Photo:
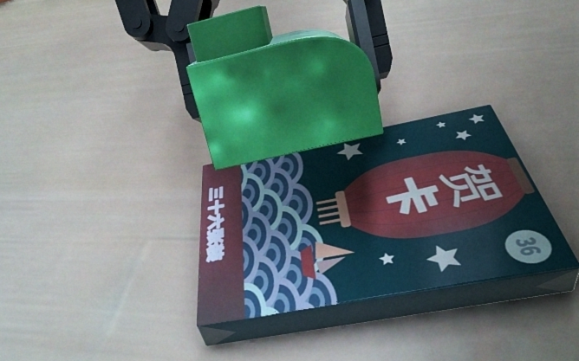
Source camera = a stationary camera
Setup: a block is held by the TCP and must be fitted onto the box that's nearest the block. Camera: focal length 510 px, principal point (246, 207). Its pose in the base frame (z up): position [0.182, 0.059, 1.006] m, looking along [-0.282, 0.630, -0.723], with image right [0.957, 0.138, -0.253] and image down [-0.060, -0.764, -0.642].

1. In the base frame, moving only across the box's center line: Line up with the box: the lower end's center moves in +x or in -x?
+x
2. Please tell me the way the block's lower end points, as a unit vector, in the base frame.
[0.08, -0.45, -0.89]
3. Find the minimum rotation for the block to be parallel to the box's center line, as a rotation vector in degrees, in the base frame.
[27, 5, 0]
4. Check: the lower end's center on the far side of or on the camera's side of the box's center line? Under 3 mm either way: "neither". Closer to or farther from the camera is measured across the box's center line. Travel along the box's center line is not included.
far side
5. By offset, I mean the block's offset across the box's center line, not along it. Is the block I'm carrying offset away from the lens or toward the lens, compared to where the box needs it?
It's offset away from the lens.
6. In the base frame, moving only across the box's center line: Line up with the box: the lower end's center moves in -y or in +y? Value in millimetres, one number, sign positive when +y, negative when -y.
-10.7
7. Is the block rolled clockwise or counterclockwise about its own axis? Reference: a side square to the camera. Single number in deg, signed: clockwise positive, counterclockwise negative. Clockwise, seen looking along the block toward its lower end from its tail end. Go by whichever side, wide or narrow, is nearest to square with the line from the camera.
2
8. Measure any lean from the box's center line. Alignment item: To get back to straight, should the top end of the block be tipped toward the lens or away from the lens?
The top end should be tipped 27° toward the lens.
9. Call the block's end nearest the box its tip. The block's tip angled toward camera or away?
toward
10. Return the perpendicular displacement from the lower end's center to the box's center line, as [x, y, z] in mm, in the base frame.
[21.1, -10.7, 0.0]
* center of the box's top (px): (355, 205)
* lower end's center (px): (295, 133)
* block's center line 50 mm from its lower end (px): (268, 9)
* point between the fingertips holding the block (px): (291, 108)
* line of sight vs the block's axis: 77 degrees
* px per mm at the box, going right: 2.3
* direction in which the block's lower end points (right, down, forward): [0.24, 0.91, 0.34]
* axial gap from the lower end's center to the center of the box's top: 36.2 mm
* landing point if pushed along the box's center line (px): (309, 191)
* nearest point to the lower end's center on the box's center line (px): (346, 146)
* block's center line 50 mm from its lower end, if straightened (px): (269, 25)
